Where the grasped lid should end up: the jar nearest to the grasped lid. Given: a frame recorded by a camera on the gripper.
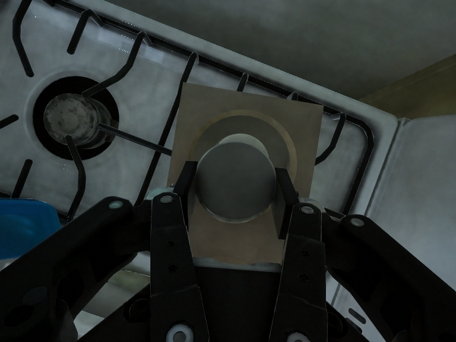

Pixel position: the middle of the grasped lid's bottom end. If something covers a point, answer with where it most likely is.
(234, 184)
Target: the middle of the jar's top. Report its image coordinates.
(240, 162)
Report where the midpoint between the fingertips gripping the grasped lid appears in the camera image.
(234, 177)
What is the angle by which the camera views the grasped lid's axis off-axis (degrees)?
13 degrees
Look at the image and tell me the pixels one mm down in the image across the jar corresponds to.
1.5
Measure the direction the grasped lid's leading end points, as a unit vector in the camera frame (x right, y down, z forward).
[-0.05, 0.27, 0.96]
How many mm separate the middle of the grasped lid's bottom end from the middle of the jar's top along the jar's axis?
Unclear from nearly end-on: about 13 to 31 mm. A side view would settle it.
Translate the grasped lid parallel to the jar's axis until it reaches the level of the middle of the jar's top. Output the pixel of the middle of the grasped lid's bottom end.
(231, 182)
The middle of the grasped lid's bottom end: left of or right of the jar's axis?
left
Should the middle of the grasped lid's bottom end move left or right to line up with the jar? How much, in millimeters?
right, 6 mm
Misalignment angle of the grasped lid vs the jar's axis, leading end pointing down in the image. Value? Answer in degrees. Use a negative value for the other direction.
+17
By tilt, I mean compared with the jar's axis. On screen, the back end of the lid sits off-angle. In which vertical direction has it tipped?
Up
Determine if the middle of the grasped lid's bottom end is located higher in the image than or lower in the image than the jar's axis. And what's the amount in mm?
lower, 13 mm
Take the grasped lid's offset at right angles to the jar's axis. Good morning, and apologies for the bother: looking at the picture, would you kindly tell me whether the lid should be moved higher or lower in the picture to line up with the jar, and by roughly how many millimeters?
Higher, by 13 mm
